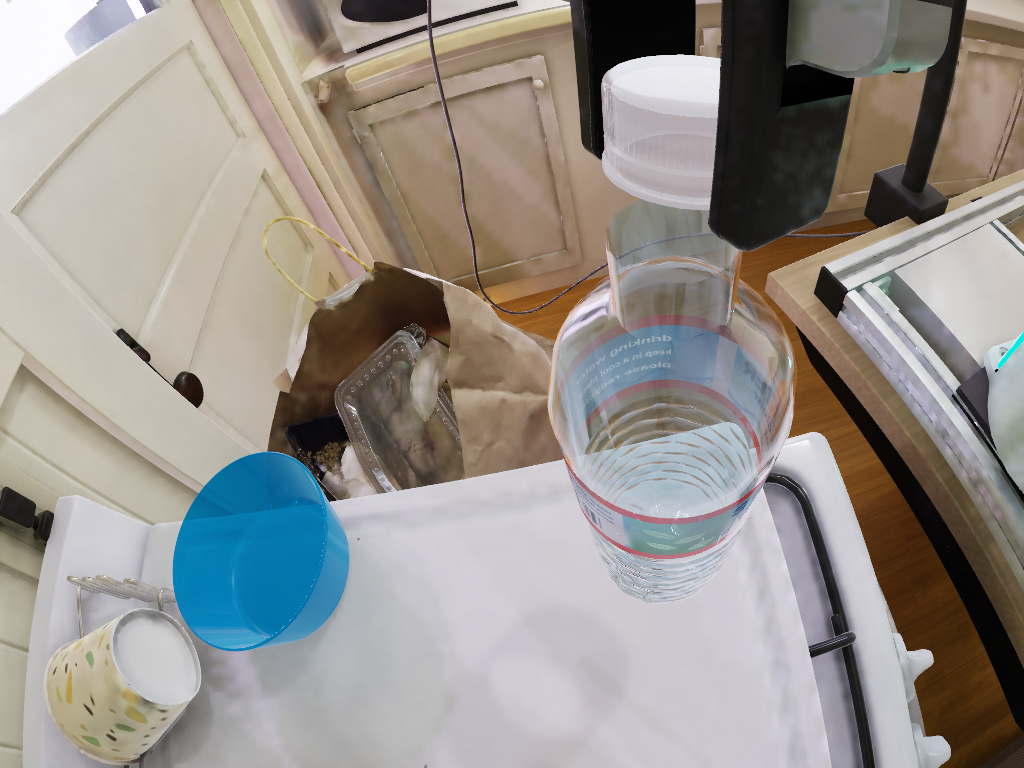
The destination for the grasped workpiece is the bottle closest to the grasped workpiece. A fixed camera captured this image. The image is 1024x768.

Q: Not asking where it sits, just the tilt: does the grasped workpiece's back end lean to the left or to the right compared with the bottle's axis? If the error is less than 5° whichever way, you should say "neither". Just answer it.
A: neither

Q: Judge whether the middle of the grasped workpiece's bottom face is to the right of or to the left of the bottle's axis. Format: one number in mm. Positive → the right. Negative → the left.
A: 3.0

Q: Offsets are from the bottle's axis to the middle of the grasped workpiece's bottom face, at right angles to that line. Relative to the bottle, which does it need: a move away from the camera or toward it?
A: toward

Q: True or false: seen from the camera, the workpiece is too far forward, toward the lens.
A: False

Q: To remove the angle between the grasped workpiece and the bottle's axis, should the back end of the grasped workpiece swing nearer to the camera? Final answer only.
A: yes

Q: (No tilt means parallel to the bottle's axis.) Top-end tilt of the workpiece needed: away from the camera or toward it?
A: The top end needs tilting 5° toward the camera.
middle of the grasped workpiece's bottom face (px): (690,163)
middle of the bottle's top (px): (673,234)
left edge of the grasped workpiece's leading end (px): (602,159)
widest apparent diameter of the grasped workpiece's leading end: 176 px
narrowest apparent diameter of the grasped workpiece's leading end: 80 px
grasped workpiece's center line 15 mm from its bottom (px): (692,75)
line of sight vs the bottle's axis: 50°
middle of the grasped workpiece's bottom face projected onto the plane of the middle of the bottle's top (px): (690,228)
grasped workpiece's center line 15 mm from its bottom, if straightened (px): (687,78)
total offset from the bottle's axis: 3.5 mm
